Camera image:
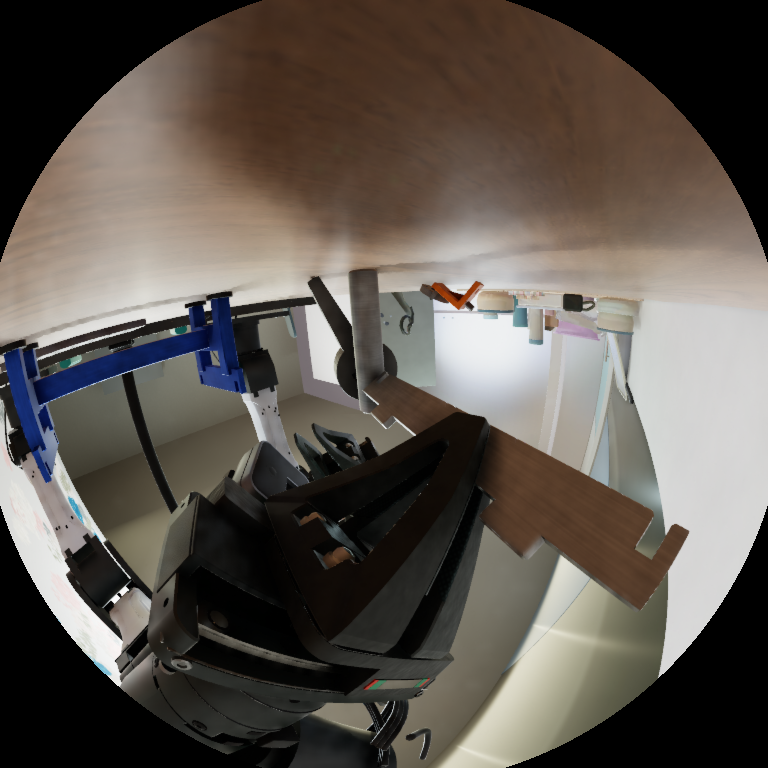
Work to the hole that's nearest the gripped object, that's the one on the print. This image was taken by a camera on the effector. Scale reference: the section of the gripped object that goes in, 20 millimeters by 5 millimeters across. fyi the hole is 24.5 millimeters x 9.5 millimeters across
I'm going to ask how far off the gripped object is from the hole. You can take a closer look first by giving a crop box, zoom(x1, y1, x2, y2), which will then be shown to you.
zoom(320, 330, 430, 440)
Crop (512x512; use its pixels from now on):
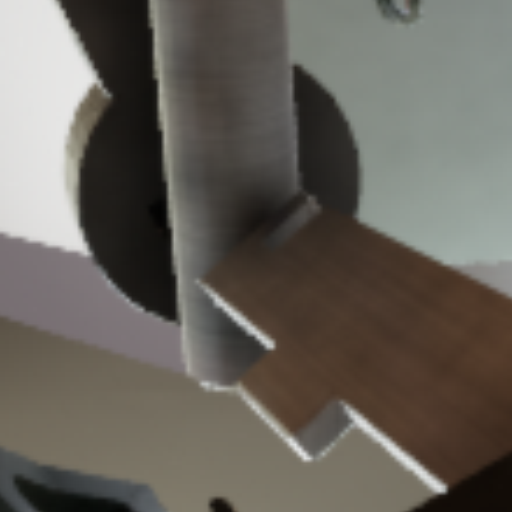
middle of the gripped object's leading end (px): [258, 247]
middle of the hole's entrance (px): [223, 192]
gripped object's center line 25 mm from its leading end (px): [322, 289]
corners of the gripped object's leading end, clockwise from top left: [197, 280], [299, 190], [319, 214], [218, 304]
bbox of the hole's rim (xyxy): [146, 129, 298, 254]
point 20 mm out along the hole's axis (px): [251, 222]
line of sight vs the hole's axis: 18°
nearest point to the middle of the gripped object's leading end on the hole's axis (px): [264, 235]
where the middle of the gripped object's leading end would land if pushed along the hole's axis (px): [217, 202]
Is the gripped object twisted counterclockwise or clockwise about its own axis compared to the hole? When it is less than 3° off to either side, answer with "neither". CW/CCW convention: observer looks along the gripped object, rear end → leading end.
counterclockwise
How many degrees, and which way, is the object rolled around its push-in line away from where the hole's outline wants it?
7° counterclockwise.
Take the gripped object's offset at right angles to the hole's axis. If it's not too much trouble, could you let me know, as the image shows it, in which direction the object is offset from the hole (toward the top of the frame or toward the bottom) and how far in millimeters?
Toward the bottom of the frame, 1.6 mm
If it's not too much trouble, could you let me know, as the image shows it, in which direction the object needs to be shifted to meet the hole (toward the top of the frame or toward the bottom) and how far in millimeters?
Toward the top of the frame, 1.6 mm
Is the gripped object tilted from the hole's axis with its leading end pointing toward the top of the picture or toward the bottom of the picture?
down
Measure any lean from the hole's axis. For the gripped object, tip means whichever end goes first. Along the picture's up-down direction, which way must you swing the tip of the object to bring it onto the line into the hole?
Upward
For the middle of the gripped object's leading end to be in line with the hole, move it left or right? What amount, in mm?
0.9 mm right
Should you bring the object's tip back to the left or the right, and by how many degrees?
The right, 5°
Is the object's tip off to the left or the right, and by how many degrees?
The left, 5°
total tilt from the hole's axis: 6°
